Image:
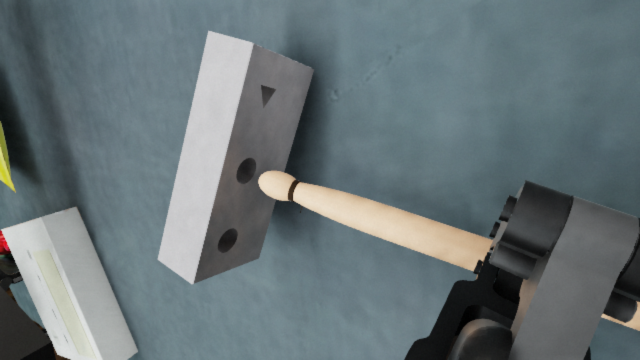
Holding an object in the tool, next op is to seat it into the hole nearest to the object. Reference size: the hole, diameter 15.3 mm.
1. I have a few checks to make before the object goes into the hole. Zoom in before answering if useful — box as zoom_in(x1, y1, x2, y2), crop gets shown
zoom_in(200, 90, 350, 240)
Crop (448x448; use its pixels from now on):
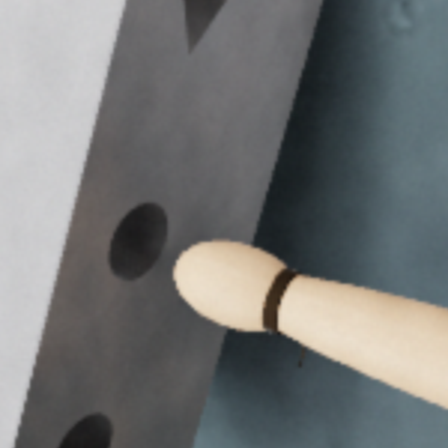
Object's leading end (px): (178, 265)
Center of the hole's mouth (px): (139, 242)
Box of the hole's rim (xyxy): [108, 202, 167, 280]
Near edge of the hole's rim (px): (115, 230)
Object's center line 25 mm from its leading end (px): (307, 309)
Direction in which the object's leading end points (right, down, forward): [-0.91, -0.30, 0.28]
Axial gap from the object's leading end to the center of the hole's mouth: 11.7 mm
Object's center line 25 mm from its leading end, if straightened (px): (292, 320)
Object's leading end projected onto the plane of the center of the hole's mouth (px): (129, 241)
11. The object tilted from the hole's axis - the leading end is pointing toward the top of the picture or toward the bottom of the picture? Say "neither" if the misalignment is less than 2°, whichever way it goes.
Down
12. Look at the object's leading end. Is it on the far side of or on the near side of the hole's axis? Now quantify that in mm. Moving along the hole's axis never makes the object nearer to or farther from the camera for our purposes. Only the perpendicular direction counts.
Near side, 2.7 mm
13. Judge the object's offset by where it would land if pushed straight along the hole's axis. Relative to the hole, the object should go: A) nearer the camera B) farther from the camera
B
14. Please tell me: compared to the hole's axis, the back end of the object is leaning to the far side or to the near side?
Far side
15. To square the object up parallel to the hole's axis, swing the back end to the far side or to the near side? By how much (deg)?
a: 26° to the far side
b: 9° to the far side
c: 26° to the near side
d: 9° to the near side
d
